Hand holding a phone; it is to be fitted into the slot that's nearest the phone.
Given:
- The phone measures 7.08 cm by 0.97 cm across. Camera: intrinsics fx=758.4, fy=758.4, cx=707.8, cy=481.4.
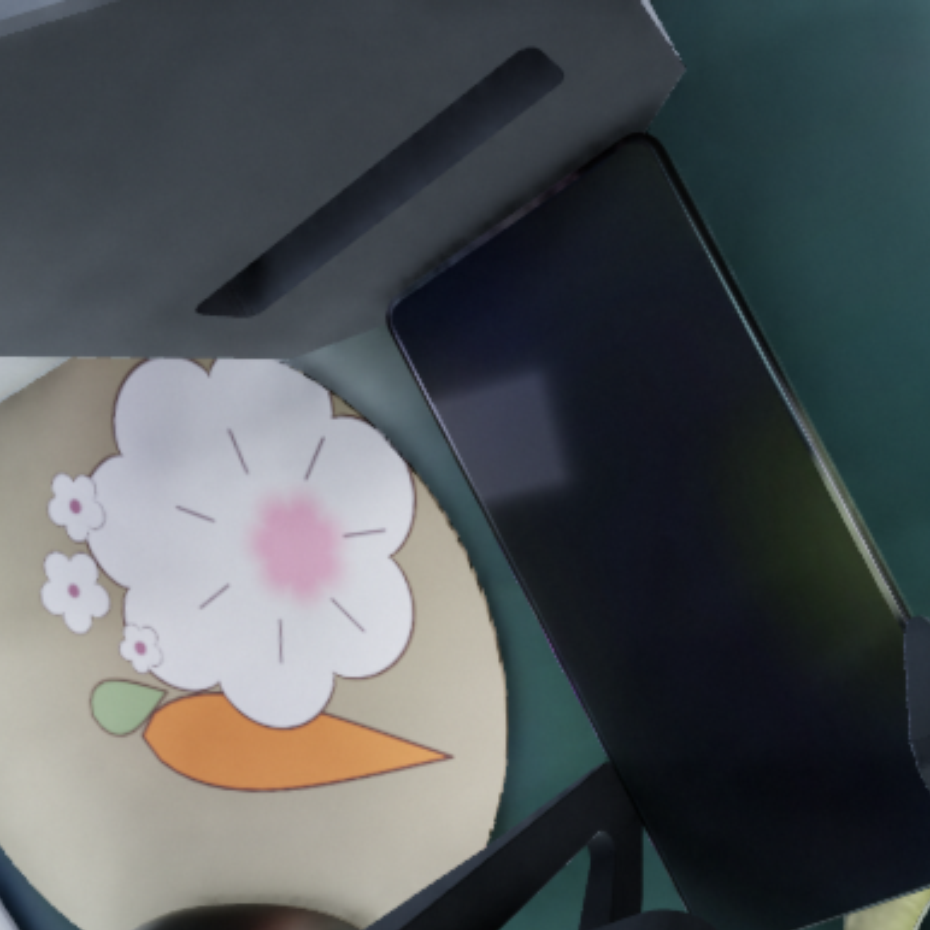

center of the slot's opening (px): (373, 198)
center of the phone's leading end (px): (512, 222)
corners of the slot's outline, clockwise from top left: (187, 313), (530, 40), (569, 76), (253, 318)
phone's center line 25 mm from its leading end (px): (567, 328)
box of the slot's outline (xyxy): [187, 40, 569, 318]
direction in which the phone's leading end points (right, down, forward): [-0.46, -0.89, 0.02]
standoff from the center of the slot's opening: 2.5 mm
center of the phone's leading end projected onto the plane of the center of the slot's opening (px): (506, 212)
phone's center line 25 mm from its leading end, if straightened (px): (571, 328)
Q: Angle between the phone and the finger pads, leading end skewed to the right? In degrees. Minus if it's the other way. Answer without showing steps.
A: -1
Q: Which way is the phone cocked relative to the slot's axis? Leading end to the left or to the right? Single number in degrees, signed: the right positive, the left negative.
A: 2
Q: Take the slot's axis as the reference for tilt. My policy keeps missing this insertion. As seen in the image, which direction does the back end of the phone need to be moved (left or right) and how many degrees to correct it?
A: Right, 2 degrees
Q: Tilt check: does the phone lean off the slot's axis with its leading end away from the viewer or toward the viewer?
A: away
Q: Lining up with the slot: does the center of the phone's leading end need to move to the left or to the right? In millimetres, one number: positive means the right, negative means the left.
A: -20.0
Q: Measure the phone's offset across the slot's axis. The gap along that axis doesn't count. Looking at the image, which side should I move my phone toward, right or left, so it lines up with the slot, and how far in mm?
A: Left, 20.0 mm
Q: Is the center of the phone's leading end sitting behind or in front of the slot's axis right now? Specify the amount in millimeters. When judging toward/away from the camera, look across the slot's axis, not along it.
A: behind, 28.6 mm
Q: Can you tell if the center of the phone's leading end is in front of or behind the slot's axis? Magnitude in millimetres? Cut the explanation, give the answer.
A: behind, 28.6 mm
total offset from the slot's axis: 35.0 mm
